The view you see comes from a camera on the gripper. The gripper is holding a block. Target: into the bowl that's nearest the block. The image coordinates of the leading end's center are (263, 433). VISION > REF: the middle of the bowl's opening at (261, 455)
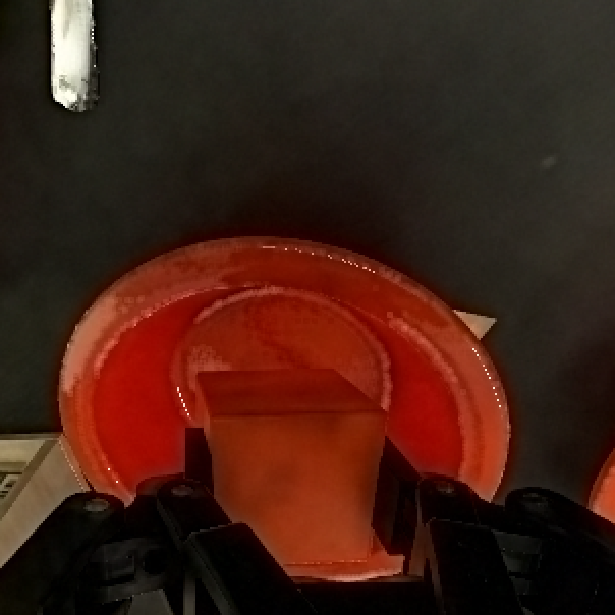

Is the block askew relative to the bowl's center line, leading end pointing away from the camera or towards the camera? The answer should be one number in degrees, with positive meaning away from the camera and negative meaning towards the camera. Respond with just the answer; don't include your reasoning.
+18
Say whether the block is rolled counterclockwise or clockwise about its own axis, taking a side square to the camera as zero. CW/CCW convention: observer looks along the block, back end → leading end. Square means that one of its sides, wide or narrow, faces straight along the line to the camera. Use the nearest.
clockwise
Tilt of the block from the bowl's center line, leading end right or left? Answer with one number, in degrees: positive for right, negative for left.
-13
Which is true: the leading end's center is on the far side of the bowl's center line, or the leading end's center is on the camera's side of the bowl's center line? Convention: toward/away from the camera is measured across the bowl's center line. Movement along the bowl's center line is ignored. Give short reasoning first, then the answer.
Leading end at (263, 433), bowl at (261, 455)
Gap along the axis ≈ 18.9 mm
Pushed straight in, it lands at (271, 400)
Its miss has a component of 54.8 px towards the camera
Scale that way ≈ 1.96 px/mm
Offset = 54.8 / 1.96 = 28.0 mm
So: camera's side
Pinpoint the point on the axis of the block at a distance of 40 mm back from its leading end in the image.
(283, 492)
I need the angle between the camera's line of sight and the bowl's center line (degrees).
43°
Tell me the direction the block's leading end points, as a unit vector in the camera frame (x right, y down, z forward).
[-0.05, -0.37, 0.93]
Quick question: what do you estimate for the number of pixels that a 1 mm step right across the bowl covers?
2.5
